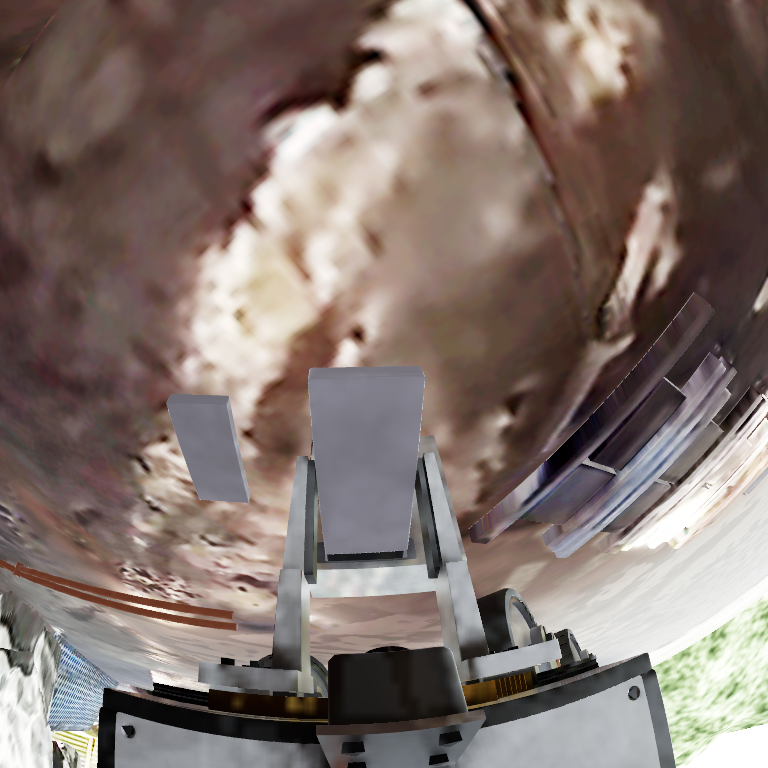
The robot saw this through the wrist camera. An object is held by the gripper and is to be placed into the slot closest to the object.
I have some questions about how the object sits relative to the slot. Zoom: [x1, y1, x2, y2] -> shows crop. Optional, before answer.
[250, 320, 500, 570]
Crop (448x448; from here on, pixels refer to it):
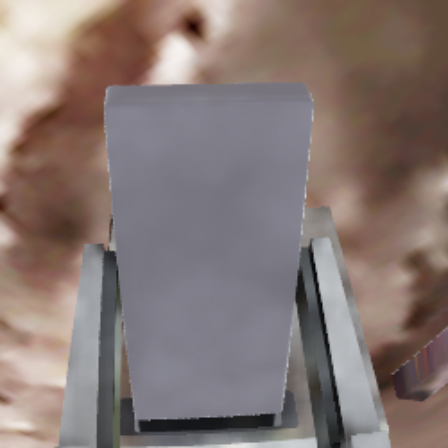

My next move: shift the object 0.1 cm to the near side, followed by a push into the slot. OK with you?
No. Swing the object's tail end 8 degrees to the near side, pivoting on its leading end. Then make that move, and push it straight in.
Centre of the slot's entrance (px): [207, 414]
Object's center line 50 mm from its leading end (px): [207, 261]
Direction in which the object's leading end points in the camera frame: [-0.03, 0.88, 0.47]
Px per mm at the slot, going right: 3.8
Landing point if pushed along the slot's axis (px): [208, 412]
